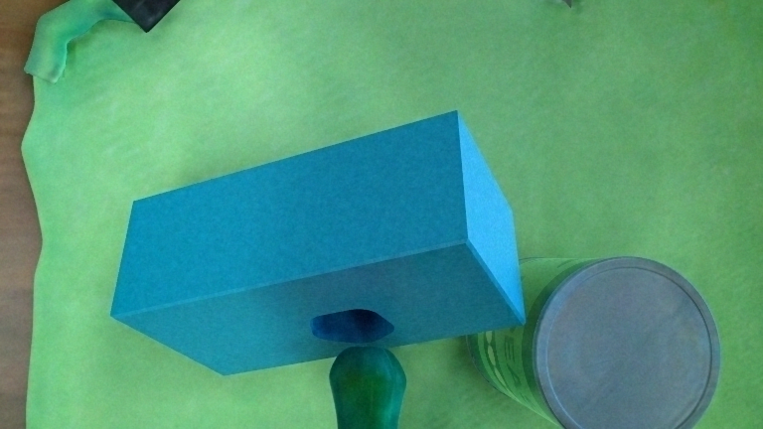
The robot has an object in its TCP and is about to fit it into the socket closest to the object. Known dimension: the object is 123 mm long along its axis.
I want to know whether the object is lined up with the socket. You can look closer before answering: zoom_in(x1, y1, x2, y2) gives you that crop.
zoom_in(270, 239, 460, 429)
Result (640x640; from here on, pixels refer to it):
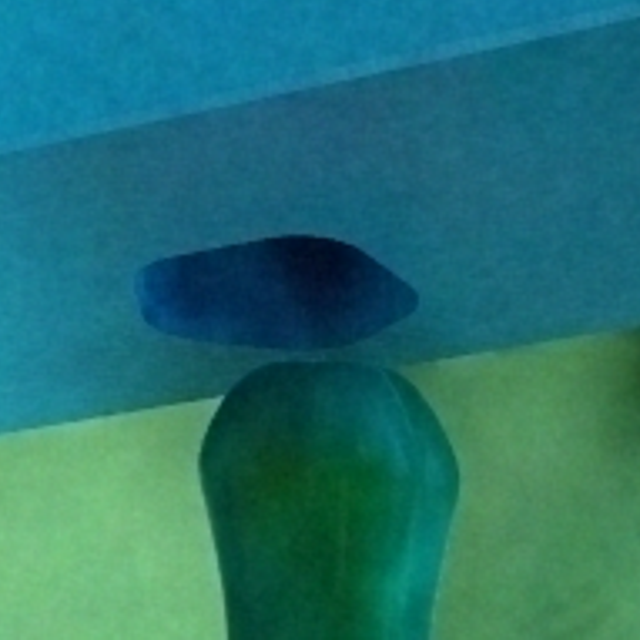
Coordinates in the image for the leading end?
(326, 364)
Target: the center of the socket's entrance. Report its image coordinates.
(276, 296)
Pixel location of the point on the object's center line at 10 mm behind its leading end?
(324, 516)
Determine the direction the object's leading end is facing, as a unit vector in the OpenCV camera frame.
[0.00, -0.94, 0.34]
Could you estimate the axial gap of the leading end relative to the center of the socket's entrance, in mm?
2.1 mm
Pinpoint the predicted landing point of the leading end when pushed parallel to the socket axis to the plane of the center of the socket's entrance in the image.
(326, 334)
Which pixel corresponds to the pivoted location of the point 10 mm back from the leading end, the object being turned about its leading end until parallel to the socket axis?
(326, 509)
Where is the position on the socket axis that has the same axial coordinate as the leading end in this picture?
(275, 326)
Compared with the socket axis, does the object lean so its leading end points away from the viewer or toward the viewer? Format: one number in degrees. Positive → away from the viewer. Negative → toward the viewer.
-12
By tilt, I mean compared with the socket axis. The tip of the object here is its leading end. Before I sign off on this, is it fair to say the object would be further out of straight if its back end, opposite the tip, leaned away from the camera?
Yes
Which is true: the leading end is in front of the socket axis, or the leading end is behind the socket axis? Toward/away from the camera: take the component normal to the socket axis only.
Behind
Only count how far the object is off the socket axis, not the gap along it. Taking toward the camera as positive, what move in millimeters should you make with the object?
6.6 mm
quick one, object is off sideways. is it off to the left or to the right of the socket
to the right
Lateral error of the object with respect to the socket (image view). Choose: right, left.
Right
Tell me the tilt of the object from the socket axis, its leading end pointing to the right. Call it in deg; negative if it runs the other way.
0
